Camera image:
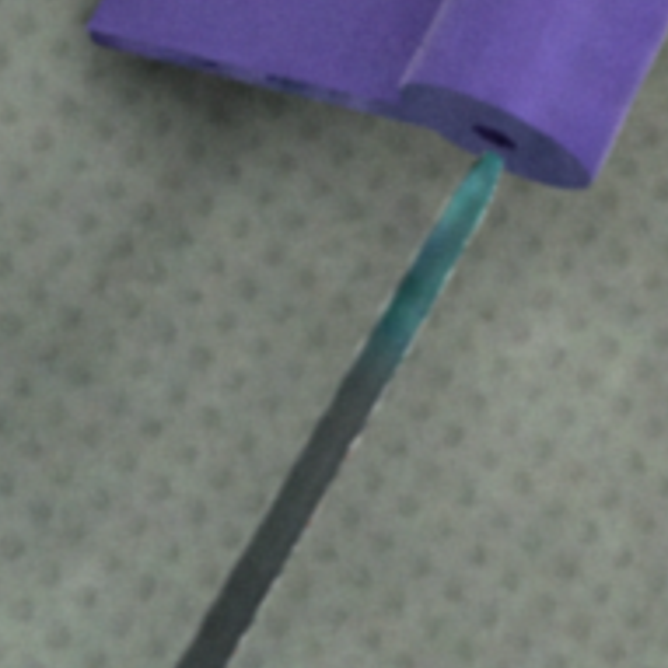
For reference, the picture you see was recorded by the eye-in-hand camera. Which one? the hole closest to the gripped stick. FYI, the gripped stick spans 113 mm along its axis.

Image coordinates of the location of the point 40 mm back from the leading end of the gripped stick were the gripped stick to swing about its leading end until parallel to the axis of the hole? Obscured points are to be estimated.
(285, 573)

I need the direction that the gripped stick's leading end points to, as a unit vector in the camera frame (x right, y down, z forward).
[0.50, -0.80, 0.33]

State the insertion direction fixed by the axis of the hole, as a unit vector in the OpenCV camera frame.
[0.46, -0.85, 0.26]

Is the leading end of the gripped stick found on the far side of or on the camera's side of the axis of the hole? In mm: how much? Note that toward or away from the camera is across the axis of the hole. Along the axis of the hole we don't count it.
Camera's side, 4 mm

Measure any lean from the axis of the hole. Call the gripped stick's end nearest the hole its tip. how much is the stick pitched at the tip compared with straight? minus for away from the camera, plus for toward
-5°

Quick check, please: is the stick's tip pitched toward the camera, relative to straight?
No

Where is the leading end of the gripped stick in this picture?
(494, 156)

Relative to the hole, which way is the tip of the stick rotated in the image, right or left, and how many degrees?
Right, 3 degrees

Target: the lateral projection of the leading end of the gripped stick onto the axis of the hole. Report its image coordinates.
(482, 162)

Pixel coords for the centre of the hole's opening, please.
(494, 137)

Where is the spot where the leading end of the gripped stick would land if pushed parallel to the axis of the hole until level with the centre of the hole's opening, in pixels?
(506, 131)

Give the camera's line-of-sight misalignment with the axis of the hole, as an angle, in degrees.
75 deg

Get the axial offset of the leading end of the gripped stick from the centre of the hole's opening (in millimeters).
3 mm
